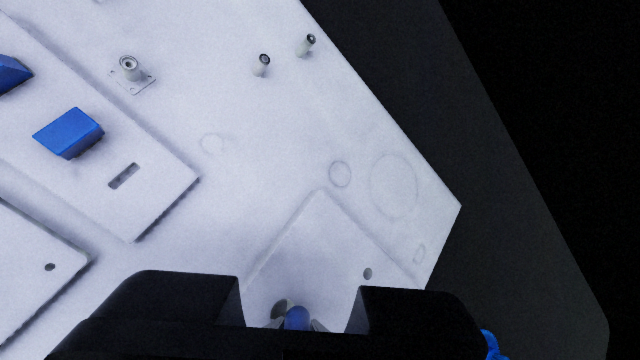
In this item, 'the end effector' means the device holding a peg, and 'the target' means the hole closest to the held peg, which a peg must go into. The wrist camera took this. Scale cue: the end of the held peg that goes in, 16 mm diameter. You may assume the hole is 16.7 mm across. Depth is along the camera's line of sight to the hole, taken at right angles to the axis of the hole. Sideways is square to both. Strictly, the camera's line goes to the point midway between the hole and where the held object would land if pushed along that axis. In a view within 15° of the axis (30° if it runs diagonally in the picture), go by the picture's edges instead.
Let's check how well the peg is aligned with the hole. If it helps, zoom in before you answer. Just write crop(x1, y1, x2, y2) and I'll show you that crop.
crop(230, 250, 330, 350)
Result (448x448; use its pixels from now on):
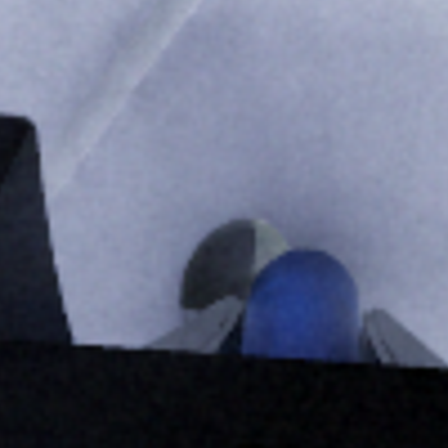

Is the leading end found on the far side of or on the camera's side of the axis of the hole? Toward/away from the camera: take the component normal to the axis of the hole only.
Far side

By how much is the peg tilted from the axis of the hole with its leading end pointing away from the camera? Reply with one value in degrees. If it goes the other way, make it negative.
22

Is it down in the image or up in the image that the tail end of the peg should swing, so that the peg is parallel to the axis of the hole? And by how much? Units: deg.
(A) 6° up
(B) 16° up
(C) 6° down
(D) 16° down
B

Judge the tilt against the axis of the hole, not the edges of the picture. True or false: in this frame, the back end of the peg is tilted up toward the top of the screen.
False
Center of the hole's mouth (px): (238, 282)
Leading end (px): (303, 307)
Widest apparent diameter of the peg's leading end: 121 px
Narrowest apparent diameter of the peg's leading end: 112 px
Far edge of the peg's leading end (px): (343, 350)
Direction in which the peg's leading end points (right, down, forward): [-0.05, 0.16, 0.99]
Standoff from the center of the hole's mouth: 7.2 mm
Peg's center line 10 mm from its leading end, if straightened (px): (334, 333)
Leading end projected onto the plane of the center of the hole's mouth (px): (283, 290)
